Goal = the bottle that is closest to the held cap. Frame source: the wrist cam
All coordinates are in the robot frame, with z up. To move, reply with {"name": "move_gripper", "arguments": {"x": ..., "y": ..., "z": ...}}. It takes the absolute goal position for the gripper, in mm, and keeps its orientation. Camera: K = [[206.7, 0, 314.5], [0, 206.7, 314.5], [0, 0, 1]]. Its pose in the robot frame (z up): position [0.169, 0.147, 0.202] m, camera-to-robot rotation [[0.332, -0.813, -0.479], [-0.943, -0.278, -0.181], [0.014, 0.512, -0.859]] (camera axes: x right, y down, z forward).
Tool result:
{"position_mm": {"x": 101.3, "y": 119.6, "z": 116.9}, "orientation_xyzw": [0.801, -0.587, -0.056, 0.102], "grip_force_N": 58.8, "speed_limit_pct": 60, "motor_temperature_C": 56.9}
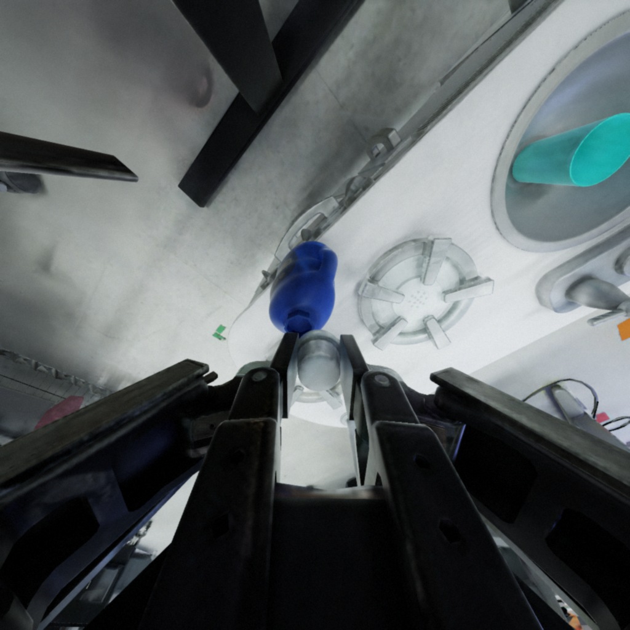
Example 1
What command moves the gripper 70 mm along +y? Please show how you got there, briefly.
Now at {"x": 101.3, "y": 119.6, "z": 116.9}
Move by {"x": 0.0, "y": 70.0, "z": 0.0}
x: 101.3 + 0.0 = 101.3
y: 119.6 + 70.0 = 189.6
z: 116.9 + 0.0 = 116.9
Answer: {"name": "move_gripper", "arguments": {"x": 101.3, "y": 189.6, "z": 116.9}}
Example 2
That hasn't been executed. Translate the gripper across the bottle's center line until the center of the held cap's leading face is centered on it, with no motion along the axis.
{"name": "move_gripper", "arguments": {"x": 96.8, "y": 130.3, "z": 116.9}}
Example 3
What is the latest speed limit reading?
60%
